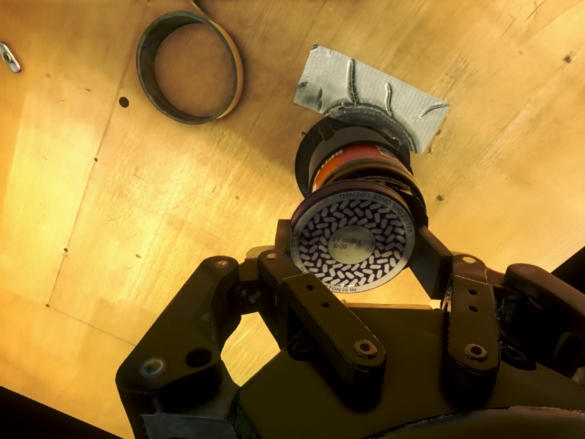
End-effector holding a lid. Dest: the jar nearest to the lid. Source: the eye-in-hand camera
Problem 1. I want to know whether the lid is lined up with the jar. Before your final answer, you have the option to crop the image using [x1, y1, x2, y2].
[210, 110, 450, 350]
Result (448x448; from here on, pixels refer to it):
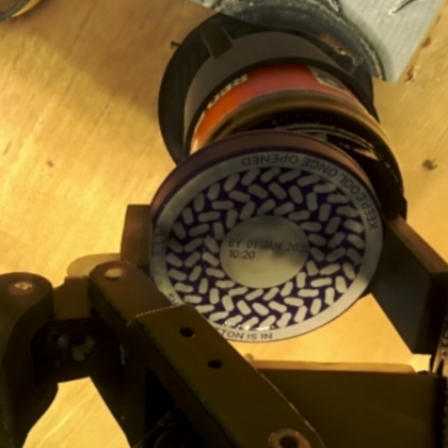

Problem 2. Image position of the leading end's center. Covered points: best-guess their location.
[259, 236]

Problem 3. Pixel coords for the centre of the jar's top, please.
[304, 235]

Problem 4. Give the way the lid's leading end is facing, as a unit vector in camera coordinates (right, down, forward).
[0.01, -0.51, 0.86]

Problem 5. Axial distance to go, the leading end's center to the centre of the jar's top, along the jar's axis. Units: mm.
7.3 mm

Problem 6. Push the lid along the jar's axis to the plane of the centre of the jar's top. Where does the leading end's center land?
[257, 224]

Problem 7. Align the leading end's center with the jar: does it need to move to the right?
Yes

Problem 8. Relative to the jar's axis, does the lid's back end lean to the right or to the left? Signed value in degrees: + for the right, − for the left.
3

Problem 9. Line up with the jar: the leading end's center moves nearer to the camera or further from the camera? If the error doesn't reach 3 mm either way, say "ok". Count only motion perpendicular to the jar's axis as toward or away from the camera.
Further

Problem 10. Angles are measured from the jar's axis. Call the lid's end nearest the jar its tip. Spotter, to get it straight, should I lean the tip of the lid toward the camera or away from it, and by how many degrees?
Away from the camera, 6°

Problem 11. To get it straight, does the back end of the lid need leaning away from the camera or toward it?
Toward the camera
